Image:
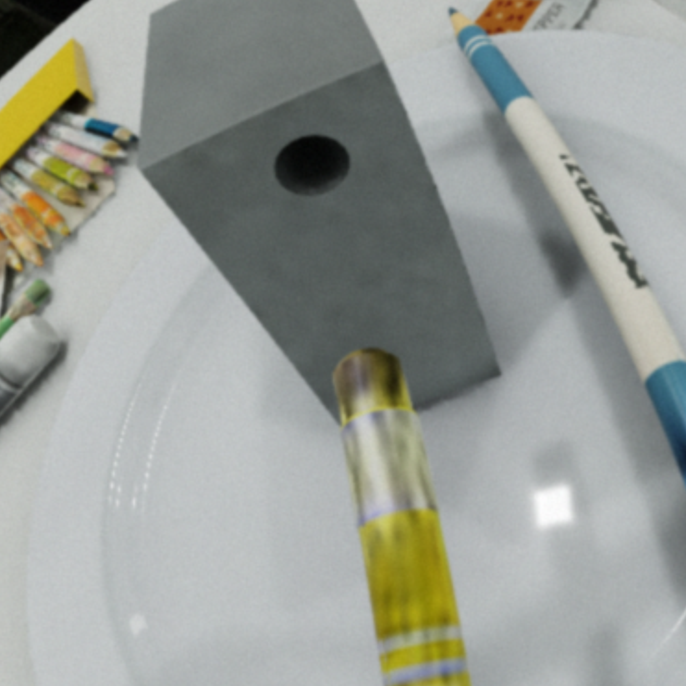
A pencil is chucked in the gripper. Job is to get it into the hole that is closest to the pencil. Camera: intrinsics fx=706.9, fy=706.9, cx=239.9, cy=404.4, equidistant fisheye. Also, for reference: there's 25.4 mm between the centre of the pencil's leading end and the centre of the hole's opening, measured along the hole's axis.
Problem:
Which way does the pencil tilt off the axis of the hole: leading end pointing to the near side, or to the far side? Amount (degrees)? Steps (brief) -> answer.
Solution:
If it were straight, the pencil would be seen about 54° from end-on
It's seen about 60° from end-on
Its tail end leans 60 - 54 = 6° to the far side, so its leading end points to the near side
Answer: 6° to the near side

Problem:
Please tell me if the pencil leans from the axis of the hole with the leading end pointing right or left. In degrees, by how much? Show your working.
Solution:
Leading end at (365,362)
30 mm back along its center line: (425,671)
If it were straight, that would be at (421,666)
The difference has a component of 3.5 px right
At about 12.34 px/mm, that's 3.5 / 12.34 = 0.3 mm
Its tail end leans asin(0.3 / 30) = 1° that way, so its leading end points left
Answer: 1° left

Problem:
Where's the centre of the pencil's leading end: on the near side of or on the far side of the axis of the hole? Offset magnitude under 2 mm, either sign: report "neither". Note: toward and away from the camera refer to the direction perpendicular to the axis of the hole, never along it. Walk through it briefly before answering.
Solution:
Leading end at (365,362), hole at (312,166)
Gap along the axis ≈ 25.4 mm
Pushed straight in, it lands at (328,198)
Its miss has a component of 34.8 px to the far side
Scale that way ≈ 6.49 px/mm
Offset = 34.8 / 6.49 = 5.4 mm
Answer: far side
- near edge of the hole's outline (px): (304,136)
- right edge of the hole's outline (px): (349,158)
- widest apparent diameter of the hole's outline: 76 px
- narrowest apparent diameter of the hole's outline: 60 px
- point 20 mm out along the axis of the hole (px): (339,288)
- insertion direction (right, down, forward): [-0.06, -0.82, 0.57]
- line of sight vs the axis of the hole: 37°
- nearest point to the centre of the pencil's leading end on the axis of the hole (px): (348,330)
